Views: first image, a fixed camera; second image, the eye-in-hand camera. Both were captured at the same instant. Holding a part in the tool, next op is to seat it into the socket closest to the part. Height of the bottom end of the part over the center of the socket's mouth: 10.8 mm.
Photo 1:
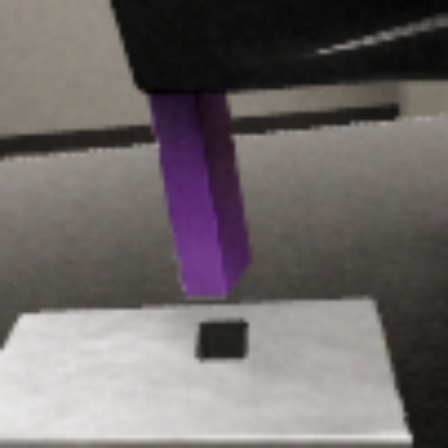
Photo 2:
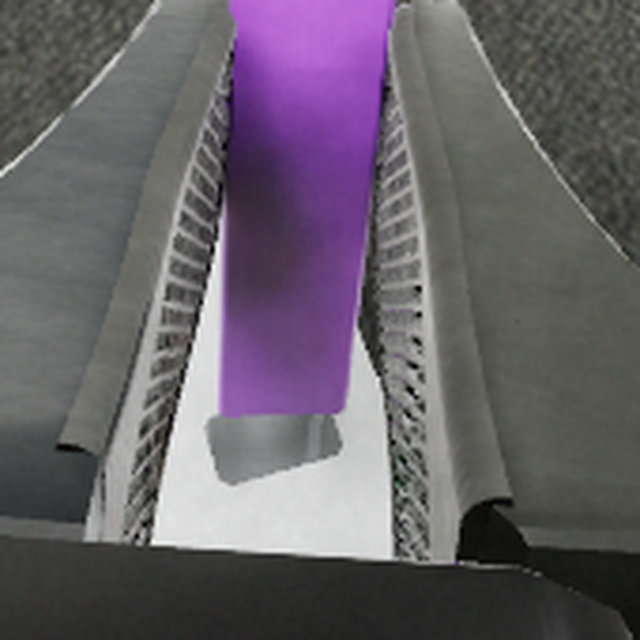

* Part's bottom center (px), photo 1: (218,281)
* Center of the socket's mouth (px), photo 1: (221,339)
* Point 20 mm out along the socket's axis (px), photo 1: (212,229)
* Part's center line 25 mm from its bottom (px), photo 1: (194,132)
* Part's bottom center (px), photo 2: (280,387)
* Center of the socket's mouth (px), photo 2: (273,436)
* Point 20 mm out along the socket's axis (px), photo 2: (281,339)
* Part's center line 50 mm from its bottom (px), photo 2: (306,48)
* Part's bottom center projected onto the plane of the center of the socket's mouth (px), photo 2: (276,437)
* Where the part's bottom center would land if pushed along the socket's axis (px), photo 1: (223,339)
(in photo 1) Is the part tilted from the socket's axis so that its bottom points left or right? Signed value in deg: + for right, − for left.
+4
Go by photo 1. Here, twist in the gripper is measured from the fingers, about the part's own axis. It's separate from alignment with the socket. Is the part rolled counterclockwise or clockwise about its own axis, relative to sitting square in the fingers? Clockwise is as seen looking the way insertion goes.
Counterclockwise
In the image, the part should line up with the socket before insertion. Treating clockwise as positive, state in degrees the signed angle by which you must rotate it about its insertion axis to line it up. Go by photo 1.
-15°
